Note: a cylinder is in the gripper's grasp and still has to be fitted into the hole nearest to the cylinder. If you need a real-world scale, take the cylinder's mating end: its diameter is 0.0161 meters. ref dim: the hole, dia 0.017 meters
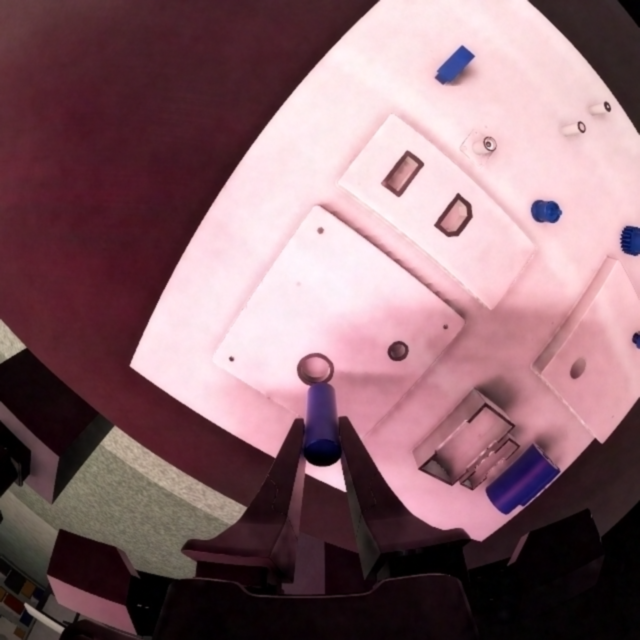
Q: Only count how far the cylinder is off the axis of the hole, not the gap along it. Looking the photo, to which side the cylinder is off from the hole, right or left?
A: Right
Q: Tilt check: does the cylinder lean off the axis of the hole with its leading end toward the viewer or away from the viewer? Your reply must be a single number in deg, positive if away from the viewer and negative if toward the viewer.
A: 1
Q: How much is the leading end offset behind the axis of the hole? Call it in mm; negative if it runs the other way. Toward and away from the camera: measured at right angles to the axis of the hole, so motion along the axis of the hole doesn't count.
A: 6
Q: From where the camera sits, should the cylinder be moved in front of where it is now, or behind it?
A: in front
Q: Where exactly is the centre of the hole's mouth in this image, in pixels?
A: (315, 370)
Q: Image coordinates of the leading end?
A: (321, 394)
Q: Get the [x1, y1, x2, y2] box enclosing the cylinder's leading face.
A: [306, 381, 336, 406]
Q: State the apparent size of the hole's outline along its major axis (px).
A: 29
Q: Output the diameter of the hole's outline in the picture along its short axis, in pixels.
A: 26
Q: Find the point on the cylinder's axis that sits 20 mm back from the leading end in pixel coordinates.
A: (321, 414)
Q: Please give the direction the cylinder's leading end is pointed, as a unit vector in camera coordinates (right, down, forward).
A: [0.00, -0.30, 0.95]
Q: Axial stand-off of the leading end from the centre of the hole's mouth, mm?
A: 17 mm
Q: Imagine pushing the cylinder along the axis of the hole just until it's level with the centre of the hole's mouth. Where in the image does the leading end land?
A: (321, 379)
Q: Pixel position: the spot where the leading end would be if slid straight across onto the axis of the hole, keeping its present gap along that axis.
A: (315, 384)
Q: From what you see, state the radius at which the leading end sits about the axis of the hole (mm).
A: 7
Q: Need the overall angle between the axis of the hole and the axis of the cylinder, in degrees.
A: 1
